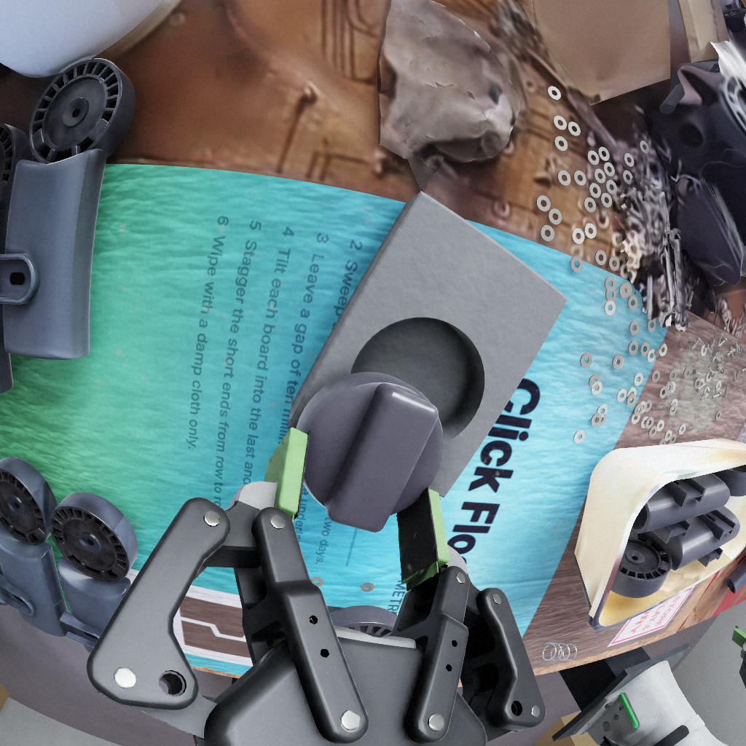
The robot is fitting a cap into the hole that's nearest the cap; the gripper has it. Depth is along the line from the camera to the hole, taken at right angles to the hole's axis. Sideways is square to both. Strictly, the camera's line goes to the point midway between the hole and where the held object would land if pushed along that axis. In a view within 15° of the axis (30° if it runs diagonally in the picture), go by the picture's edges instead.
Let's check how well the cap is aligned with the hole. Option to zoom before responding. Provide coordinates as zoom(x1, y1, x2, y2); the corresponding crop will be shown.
zoom(180, 200, 540, 560)
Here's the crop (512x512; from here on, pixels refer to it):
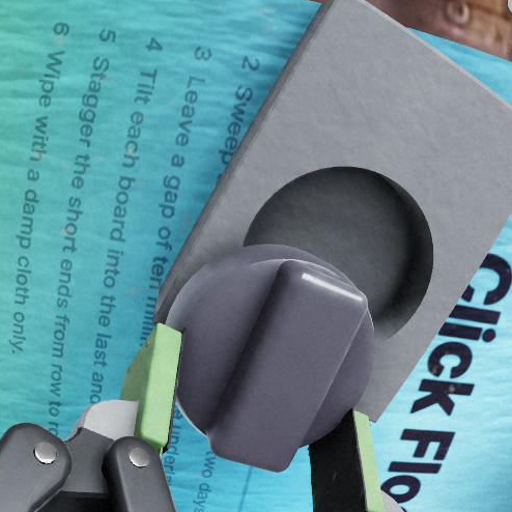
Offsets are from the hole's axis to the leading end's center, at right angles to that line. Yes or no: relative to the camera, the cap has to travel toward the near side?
Yes
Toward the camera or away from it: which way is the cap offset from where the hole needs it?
Away
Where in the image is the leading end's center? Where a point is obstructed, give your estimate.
(264, 343)
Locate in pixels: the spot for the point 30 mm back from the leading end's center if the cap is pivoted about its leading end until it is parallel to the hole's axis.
(276, 392)
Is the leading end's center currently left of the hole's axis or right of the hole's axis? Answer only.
left
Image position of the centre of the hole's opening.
(340, 266)
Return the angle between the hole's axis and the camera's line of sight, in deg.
22°
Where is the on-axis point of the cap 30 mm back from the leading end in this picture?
(292, 381)
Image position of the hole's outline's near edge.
(300, 175)
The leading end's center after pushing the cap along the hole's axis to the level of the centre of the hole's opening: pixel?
(261, 334)
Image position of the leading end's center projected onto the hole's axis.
(346, 274)
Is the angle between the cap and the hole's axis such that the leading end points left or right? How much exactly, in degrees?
left, 10°
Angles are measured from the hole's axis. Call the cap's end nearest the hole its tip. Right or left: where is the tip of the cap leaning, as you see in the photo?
left
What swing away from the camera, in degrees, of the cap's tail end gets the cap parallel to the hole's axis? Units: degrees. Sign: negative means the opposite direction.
1
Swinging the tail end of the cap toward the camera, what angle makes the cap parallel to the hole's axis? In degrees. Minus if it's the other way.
-1
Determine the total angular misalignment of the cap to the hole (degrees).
10°
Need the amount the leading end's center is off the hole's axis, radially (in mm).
32.9 mm
